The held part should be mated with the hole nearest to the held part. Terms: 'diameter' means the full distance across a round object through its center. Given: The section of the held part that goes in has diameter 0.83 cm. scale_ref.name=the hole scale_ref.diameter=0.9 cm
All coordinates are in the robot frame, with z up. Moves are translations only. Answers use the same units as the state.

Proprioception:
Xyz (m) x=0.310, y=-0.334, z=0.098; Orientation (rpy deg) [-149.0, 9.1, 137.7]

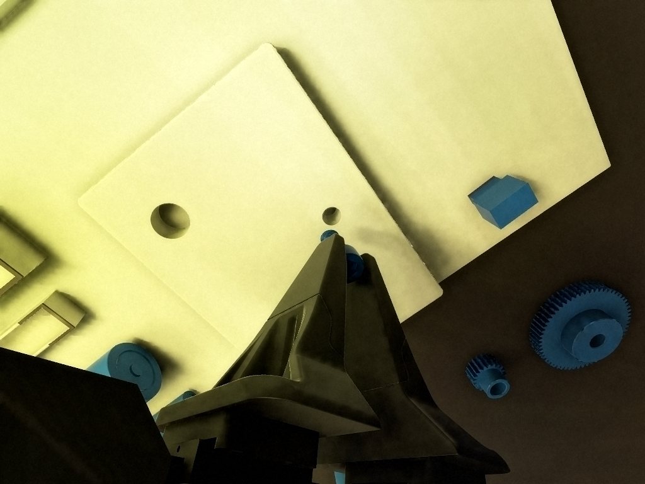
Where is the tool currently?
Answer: x=0.310, y=-0.334, z=0.098
